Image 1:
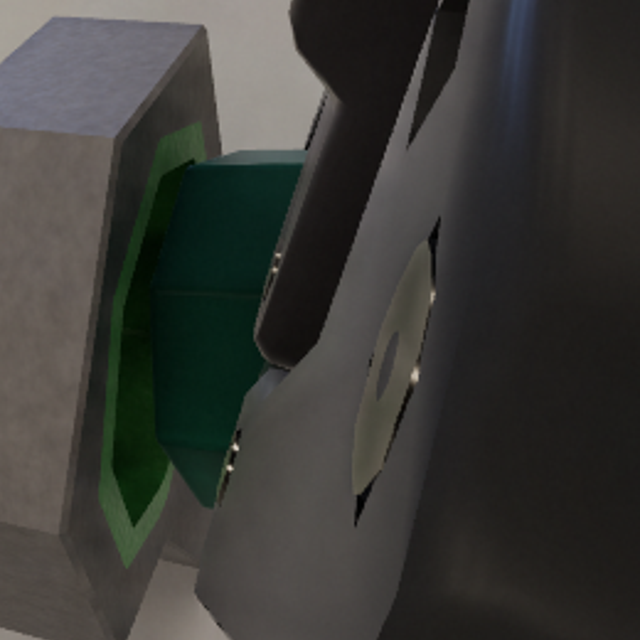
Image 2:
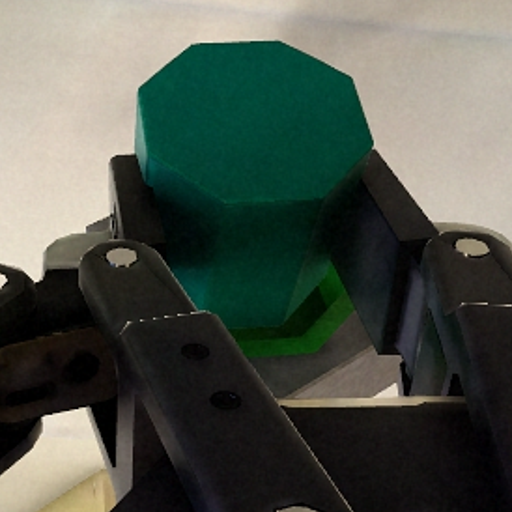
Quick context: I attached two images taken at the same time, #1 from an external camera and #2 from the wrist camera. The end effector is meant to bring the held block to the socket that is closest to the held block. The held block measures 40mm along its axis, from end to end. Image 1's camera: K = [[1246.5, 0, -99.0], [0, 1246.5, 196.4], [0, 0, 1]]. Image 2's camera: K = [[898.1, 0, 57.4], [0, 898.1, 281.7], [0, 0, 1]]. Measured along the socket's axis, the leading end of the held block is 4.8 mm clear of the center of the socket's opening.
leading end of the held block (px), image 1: (214, 323)
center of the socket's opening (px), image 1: (165, 338)
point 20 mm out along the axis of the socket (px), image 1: (353, 368)
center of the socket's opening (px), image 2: (239, 269)
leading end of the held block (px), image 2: (224, 251)
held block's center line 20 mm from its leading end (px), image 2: (237, 188)
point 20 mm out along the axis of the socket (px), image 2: (248, 194)
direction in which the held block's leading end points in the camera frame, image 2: [0.03, 0.56, 0.83]
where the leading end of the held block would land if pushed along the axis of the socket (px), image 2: (223, 268)
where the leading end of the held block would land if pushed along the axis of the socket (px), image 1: (172, 316)

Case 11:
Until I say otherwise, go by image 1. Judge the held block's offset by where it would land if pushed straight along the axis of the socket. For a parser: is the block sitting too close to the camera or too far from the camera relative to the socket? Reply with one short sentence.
It is too far from the camera.

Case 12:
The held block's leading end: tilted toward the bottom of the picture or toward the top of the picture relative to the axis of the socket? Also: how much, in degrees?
5 degrees down

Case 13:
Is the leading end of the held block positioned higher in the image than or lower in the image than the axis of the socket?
higher

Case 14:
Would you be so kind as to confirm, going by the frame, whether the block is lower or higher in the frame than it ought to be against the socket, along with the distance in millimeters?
Higher, 3 mm

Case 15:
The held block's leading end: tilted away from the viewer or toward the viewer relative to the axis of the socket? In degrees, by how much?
11 degrees away
